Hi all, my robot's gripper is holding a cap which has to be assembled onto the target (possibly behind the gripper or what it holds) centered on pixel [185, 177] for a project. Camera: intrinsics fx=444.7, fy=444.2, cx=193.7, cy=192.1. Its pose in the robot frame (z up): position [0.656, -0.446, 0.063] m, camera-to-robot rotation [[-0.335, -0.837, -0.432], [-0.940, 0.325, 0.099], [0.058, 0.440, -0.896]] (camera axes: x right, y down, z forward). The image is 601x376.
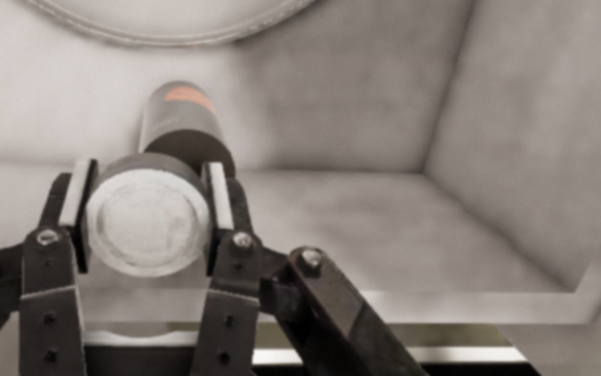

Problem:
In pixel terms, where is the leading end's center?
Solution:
[149, 206]

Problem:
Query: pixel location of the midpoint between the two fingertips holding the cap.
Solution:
[150, 177]

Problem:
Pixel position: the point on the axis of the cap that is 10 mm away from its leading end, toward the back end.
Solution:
[148, 222]

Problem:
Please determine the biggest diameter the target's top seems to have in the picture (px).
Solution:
101

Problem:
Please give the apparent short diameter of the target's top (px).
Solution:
91

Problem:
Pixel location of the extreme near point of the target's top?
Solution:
[186, 128]

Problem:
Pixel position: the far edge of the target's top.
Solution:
[185, 221]

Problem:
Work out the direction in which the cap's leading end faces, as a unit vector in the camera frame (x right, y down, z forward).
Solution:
[-0.05, -0.48, 0.87]

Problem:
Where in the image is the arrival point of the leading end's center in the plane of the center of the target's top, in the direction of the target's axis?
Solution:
[151, 173]

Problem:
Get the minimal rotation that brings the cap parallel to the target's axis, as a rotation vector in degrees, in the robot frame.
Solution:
[2, 2, 0]

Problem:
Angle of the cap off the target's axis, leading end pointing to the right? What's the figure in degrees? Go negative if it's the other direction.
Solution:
+1

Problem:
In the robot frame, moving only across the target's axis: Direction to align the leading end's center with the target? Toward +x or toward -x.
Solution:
-x

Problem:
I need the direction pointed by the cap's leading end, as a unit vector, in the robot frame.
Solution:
[0.04, -0.03, -1.00]

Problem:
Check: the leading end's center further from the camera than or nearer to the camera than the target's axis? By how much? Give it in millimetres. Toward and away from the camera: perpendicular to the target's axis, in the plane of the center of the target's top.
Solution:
1.7 mm nearer

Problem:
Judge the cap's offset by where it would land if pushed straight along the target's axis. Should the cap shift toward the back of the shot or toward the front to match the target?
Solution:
Toward the back
